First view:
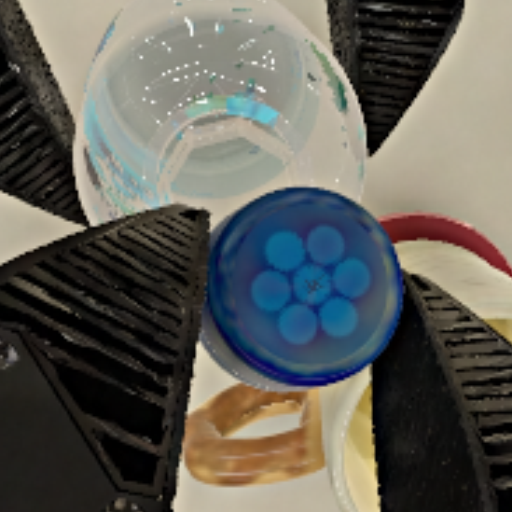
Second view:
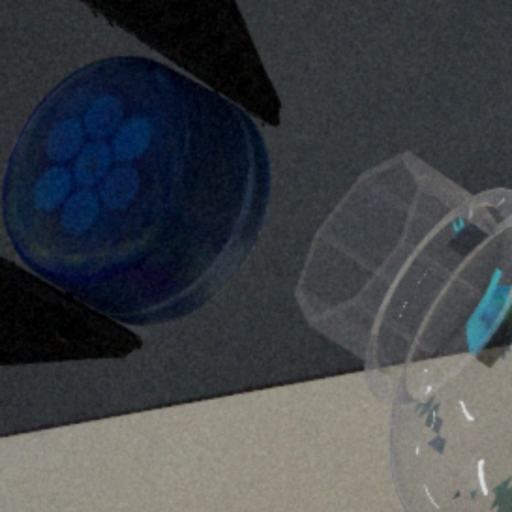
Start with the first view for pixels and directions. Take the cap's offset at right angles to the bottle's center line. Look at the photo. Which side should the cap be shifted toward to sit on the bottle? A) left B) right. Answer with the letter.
A
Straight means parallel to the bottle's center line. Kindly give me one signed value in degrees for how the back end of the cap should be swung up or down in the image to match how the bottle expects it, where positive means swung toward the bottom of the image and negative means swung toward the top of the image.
+23°
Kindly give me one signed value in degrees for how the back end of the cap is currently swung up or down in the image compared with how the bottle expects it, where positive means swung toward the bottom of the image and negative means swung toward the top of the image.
-23°
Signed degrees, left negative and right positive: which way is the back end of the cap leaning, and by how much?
+11°
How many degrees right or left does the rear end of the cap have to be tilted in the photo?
11° left.
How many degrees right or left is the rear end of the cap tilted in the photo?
11° right.
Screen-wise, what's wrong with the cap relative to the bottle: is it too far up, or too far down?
It's too far down on the screen.
